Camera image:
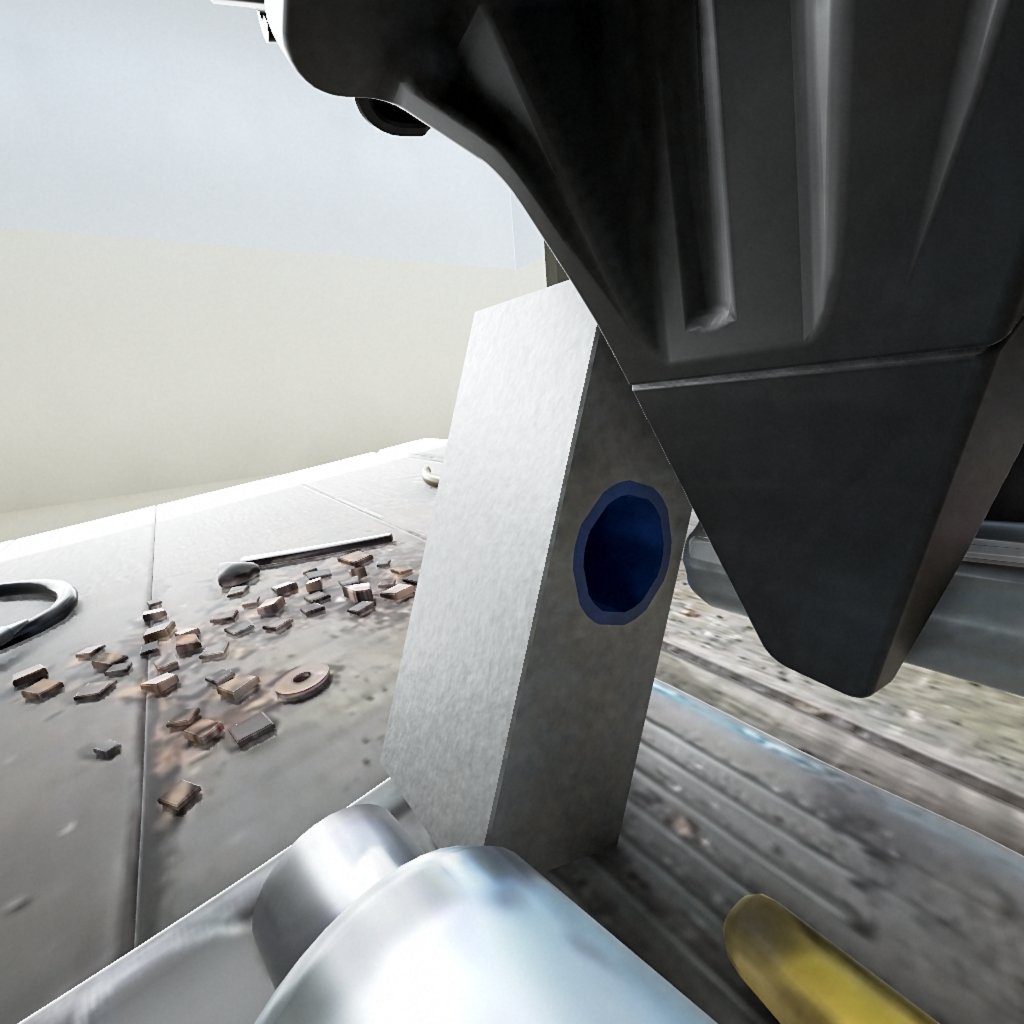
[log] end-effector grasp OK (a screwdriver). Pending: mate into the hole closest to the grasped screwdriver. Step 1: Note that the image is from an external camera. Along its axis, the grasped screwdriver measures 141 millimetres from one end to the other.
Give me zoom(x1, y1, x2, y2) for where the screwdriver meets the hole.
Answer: zoom(434, 220, 1024, 810)
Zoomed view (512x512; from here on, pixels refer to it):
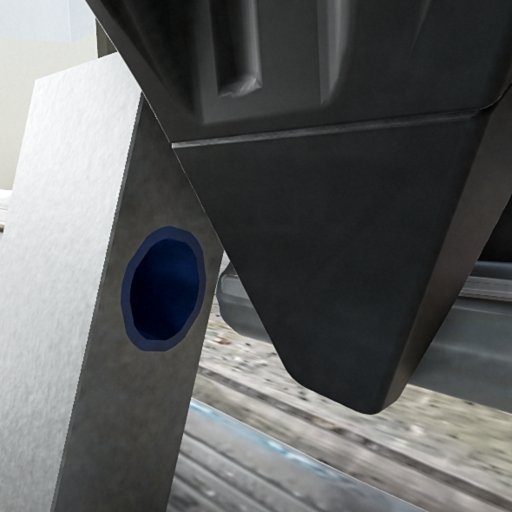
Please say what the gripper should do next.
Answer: Swing the screwdriver's back end 12 degrees away from the viewer, pivoting on its leading end. Move the screwdriver 3.5 mm toward the bottom of the picture and 3.0 mm toward the viewer. Then slide it straight in.
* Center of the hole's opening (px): (166, 290)
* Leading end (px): (237, 288)
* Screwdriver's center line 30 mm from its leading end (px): (446, 331)
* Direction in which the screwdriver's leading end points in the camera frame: [-0.41, -0.08, 0.91]
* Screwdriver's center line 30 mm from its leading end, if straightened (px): (466, 341)
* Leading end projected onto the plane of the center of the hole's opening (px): (180, 275)
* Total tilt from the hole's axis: 12 degrees
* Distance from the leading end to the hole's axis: 4.5 mm
